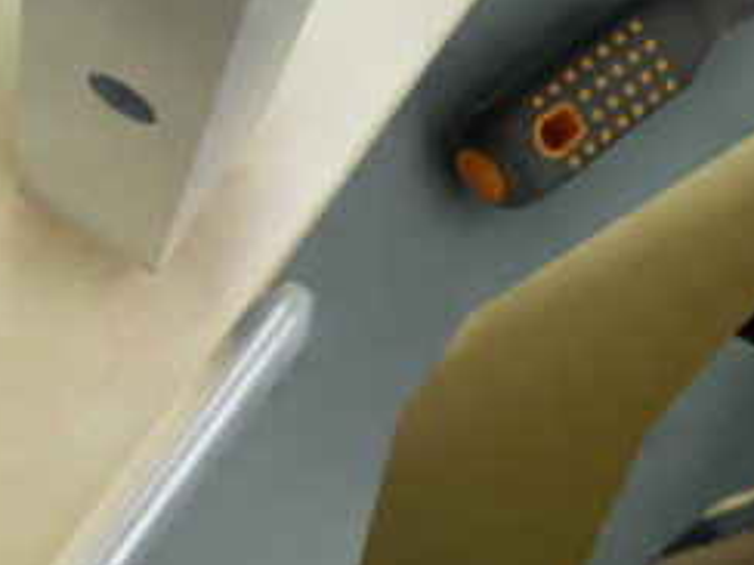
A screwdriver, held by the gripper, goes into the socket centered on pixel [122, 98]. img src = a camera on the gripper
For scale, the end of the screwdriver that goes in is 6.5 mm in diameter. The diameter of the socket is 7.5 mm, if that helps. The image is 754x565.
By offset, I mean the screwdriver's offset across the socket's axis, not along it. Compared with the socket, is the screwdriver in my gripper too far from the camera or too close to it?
It's too far from the camera.

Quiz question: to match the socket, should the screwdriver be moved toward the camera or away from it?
Toward it

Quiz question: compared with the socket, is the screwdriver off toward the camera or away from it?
Away from it

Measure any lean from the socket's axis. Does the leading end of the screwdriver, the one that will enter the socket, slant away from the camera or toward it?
away

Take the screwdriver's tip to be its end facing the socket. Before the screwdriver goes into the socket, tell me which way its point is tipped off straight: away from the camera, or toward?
Away

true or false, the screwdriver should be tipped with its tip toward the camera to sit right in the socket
true

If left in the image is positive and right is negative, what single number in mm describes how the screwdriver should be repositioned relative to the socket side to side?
+24.2 mm

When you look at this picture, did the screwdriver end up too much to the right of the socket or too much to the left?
right

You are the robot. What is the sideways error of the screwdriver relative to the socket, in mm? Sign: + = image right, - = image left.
+24.2 mm

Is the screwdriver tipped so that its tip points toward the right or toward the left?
Its tip points toward the right.
